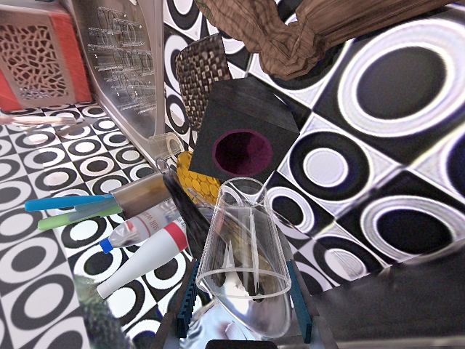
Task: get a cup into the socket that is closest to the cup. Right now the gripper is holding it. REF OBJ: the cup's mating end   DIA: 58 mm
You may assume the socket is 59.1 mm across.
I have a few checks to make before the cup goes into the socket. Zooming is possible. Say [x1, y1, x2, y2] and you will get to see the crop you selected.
[110, 70, 380, 340]
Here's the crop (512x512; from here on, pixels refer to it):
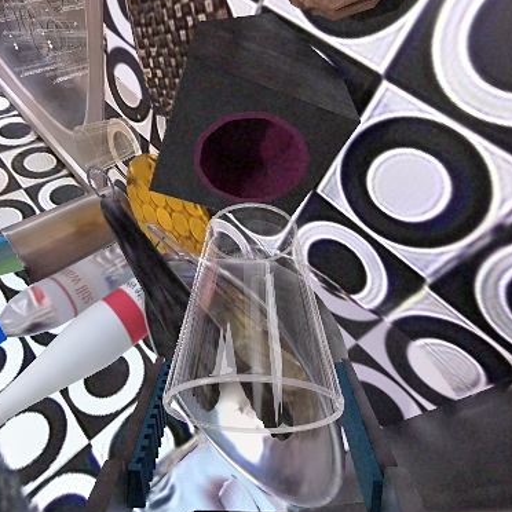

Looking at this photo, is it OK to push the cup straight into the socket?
Not yet. Move the cup 0.8 mm to the left and 26.8 mm toward the viewer. Then guide it straight in.

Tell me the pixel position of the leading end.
(251, 234)

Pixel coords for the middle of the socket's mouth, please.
(250, 162)

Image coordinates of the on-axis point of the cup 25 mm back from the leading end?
(251, 271)

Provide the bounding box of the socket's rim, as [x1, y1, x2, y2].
[199, 118, 301, 198]

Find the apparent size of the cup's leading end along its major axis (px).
92

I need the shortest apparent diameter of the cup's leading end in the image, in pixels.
59

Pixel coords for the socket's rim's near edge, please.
(250, 116)

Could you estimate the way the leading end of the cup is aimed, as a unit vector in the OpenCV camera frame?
[0.04, -0.70, 0.71]

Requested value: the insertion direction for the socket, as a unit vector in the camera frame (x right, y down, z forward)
[0.04, -0.69, 0.72]

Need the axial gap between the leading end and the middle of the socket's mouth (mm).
31.9

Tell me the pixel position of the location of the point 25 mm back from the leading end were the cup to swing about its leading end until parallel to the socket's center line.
(251, 271)

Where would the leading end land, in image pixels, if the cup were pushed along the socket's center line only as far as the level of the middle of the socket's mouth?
(251, 195)
